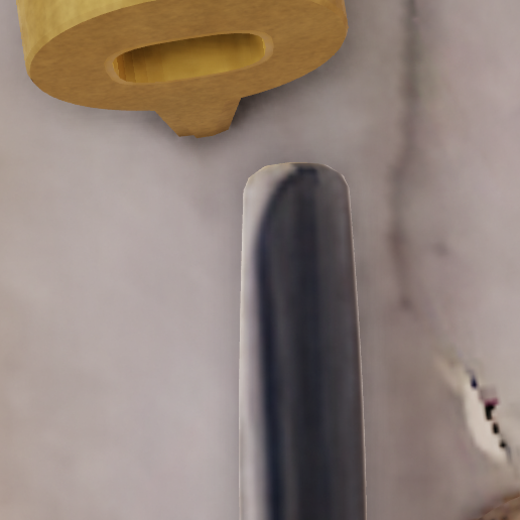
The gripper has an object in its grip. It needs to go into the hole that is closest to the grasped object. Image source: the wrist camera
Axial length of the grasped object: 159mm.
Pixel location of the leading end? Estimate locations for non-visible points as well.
(295, 165)
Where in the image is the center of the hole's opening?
(190, 59)
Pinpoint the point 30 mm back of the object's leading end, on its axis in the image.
(300, 421)
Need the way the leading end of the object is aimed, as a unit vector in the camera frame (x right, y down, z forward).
[-0.02, -0.99, 0.14]
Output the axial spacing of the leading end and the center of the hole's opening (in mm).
13.8 mm
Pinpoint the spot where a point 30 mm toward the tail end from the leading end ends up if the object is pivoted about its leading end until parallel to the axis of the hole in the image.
(336, 419)
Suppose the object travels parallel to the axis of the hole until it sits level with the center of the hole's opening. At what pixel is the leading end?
(277, 51)
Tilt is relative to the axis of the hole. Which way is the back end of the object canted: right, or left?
It's canted left.
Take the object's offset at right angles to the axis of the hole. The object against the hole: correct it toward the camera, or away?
toward the camera
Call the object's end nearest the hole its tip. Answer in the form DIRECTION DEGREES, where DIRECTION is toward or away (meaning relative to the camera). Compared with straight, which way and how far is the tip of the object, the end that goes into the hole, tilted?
away 5
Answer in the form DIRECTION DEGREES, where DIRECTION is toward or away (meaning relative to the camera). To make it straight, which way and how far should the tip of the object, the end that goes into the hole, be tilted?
toward 5
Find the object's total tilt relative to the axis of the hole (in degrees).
9 degrees
